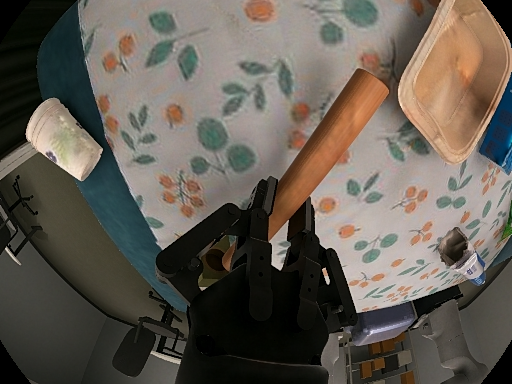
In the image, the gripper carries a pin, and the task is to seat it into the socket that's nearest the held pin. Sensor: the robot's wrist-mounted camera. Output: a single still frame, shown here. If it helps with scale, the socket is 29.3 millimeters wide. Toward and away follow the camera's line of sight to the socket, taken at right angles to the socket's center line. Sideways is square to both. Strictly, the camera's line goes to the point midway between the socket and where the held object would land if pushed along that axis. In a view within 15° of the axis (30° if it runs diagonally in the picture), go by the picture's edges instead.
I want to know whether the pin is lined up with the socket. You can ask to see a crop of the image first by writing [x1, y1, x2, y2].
[180, 220, 280, 320]
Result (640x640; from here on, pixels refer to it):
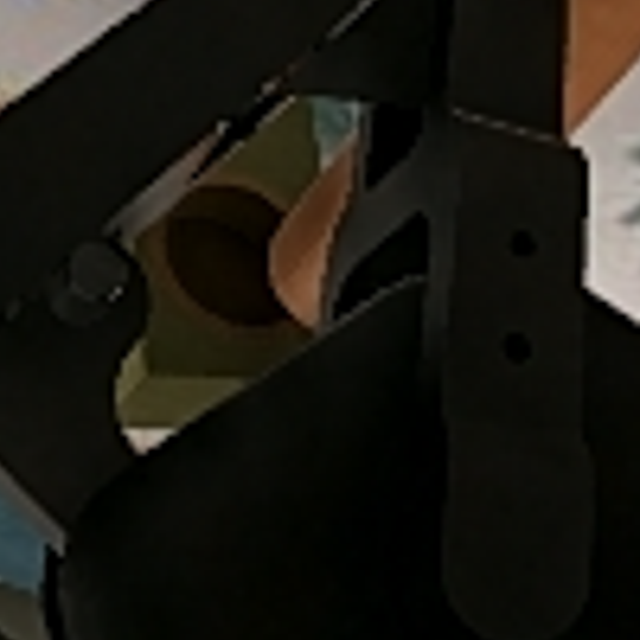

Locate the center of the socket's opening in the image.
x=238, y=253

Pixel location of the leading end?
x=332, y=278

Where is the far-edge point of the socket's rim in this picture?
x=283, y=210

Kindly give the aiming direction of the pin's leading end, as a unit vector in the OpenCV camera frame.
[-0.46, 0.70, 0.55]

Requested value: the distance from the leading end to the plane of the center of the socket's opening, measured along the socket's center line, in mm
9.4 mm

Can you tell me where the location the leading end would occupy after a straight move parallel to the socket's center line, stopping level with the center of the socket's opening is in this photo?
x=309, y=300

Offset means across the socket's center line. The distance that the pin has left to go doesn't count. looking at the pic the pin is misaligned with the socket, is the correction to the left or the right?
to the left
